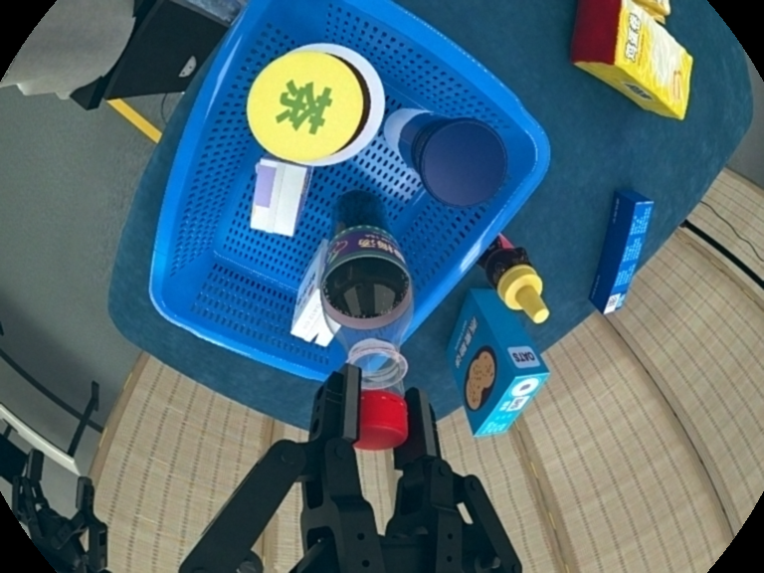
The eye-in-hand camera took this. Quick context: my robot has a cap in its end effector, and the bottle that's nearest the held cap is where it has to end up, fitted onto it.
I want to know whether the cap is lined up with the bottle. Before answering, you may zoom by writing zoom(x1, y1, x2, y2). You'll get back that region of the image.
zoom(310, 360, 430, 480)
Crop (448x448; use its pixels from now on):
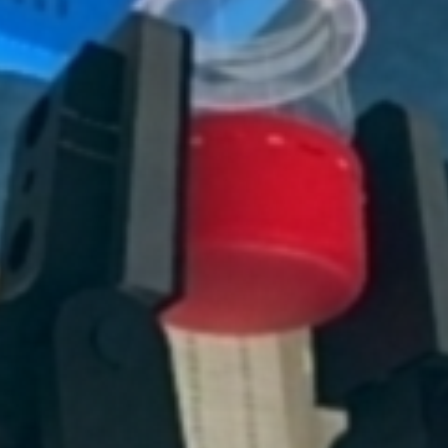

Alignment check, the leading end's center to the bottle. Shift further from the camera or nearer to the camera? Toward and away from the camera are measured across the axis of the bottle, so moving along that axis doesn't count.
nearer

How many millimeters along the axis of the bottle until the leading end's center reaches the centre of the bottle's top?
4 mm

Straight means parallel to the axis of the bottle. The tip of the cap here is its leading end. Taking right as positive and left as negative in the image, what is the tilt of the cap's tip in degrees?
5.3°

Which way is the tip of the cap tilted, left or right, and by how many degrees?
Right, 5.3 degrees

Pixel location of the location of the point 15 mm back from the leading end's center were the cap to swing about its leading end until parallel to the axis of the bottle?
[250, 280]

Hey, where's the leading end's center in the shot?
[238, 176]

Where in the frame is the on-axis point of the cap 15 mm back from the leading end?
[238, 281]

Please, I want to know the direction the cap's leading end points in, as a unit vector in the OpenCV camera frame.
[-0.01, -0.59, 0.81]

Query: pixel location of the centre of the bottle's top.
[255, 140]

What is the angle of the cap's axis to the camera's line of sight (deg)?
59.4 degrees

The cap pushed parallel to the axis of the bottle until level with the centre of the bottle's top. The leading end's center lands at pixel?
[236, 154]

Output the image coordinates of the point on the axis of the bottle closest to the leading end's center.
[258, 163]
